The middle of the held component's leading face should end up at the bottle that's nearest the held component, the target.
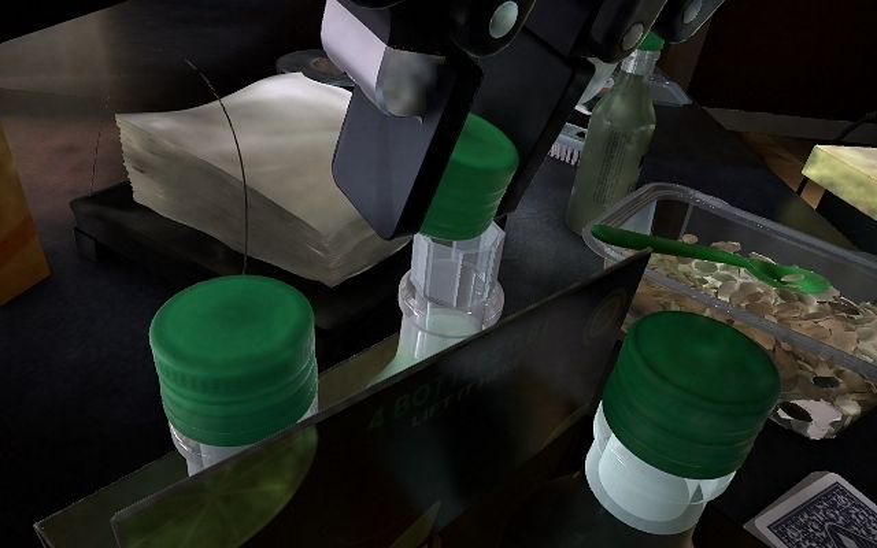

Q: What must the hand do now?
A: Tilt the held component's upper end 14° left and 6° to the far side, pivoting on its bottom. Shift the held component 0.65 cm right and 0.18 cm to the far side. Then push it straight on.
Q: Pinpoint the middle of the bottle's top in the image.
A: [459, 230]
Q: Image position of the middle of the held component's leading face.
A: [432, 206]
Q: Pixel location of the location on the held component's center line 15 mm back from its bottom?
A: [457, 146]
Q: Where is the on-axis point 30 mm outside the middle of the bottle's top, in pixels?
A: [478, 95]
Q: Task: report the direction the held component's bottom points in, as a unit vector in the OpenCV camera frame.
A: [-0.33, 0.71, 0.62]
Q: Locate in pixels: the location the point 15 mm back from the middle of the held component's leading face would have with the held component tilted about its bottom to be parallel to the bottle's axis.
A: [439, 139]
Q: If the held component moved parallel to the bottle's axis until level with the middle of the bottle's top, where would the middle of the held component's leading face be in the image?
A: [430, 230]
